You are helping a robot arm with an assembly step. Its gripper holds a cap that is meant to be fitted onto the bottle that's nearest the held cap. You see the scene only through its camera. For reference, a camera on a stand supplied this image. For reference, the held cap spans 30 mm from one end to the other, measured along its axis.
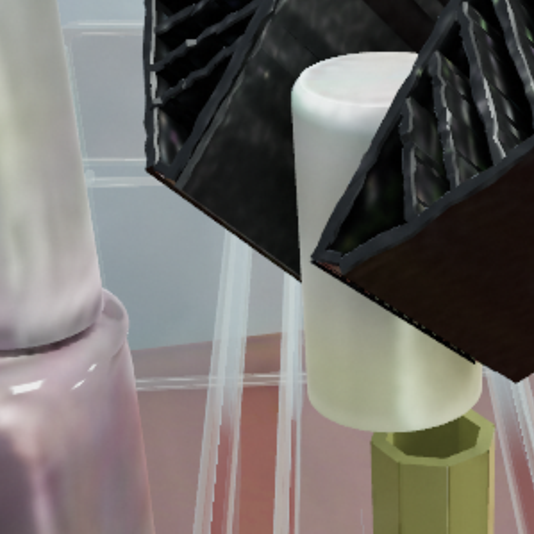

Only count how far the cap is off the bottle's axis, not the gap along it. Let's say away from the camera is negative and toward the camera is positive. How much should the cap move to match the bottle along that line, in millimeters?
-2.0 mm
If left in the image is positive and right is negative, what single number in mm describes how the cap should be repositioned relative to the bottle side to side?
-3.6 mm
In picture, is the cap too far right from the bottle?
No
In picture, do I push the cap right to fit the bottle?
Yes
